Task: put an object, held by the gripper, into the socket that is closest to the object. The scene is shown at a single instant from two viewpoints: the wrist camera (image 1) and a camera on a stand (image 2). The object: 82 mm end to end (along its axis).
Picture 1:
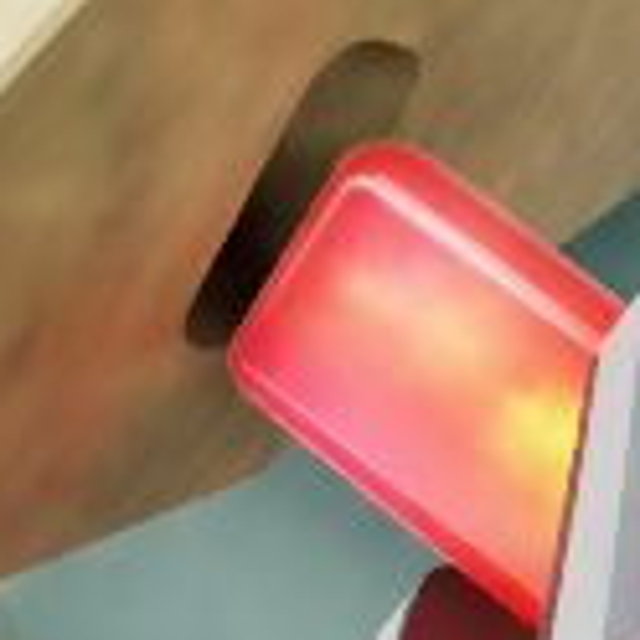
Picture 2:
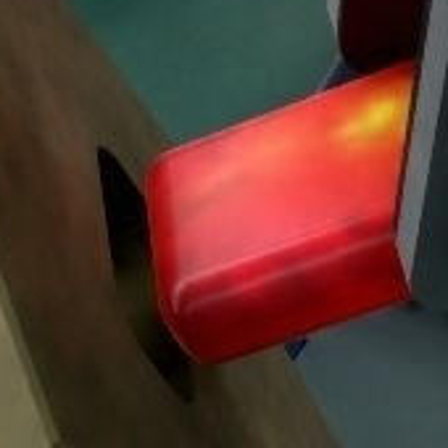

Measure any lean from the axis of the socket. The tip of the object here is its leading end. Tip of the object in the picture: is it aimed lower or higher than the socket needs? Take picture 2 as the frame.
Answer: higher

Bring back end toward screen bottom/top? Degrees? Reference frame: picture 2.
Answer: Toward screen top, 6°

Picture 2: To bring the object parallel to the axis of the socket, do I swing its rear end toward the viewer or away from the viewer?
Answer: Toward

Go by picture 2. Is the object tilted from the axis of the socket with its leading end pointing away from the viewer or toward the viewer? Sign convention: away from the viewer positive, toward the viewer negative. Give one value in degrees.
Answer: -4

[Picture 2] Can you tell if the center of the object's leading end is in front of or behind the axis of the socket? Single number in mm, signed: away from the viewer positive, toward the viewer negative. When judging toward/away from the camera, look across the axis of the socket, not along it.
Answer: -2.8
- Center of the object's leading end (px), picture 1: (294, 248)
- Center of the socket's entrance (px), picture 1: (300, 204)
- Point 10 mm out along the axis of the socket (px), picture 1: (393, 285)
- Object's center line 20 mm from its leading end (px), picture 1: (502, 414)
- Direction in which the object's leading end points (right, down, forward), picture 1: [-0.77, -0.60, 0.23]
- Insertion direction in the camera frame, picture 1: [-0.71, -0.61, 0.35]
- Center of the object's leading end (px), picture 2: (158, 266)
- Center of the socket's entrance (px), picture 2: (144, 270)
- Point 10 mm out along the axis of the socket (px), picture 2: (230, 227)
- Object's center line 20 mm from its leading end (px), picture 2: (350, 196)
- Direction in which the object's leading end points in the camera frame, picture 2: [-0.91, 0.30, 0.30]
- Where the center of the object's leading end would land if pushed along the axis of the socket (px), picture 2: (139, 275)
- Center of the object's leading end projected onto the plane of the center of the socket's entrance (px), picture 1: (274, 230)
